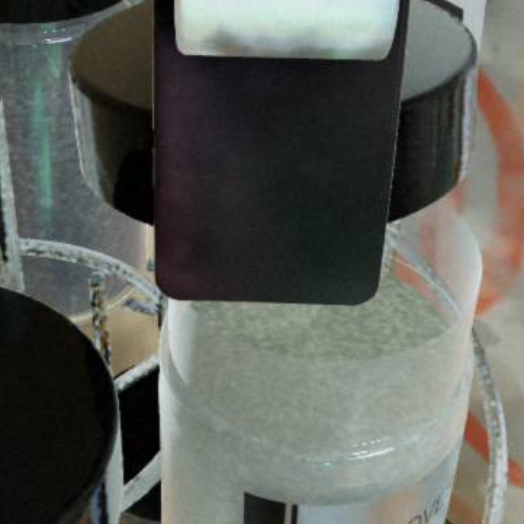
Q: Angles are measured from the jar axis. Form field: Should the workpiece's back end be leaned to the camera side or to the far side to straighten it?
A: The back end should be leaned 9° to the camera side.
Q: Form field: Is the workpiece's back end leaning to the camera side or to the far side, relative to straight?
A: The back end leans 9° to the far side.
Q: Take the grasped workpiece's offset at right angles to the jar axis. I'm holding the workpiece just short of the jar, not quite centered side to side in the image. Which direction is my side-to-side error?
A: Leftward.
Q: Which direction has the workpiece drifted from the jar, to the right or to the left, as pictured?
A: It has drifted to the left.
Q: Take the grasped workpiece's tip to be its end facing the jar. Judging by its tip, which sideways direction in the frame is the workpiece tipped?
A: Right
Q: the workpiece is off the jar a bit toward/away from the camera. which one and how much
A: toward, 0.7 mm
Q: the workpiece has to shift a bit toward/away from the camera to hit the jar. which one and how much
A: away, 0.7 mm
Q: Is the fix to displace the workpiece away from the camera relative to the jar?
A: Yes
